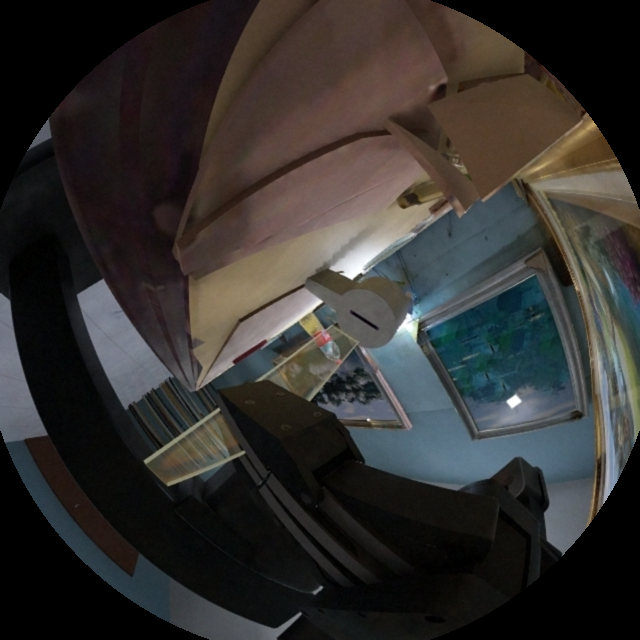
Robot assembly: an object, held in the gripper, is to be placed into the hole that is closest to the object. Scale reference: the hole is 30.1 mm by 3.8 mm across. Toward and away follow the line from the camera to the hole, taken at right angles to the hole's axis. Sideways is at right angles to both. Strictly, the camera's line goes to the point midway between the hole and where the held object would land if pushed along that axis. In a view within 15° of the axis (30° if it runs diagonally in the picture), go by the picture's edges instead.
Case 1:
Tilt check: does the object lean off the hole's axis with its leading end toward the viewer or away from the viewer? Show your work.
If it were straight, the object would be seen about 42° from end-on
It's seen about 22° from end-on
Its tail end leans 42 - 22 = 20° toward the viewer, so its leading end points away from the viewer
So: away
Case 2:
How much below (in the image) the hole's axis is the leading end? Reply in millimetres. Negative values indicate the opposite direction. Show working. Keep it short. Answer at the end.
Leading end at [345, 333], hole at [364, 320]
Gap along the axis ≈ 33.7 mm
Pushed straight in, it lands at [362, 318]
Its miss has a component of 2.7 px toward the top of the picture
Scale that way ≈ 0.98 px/mm
Offset = 2.7 / 0.98 = 2.8 mm
So: -2.8
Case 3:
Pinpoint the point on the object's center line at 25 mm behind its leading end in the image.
[337, 341]
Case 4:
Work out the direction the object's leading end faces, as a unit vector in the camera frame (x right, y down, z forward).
[0.37, -0.21, 0.91]
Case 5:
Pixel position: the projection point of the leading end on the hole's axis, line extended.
[348, 335]
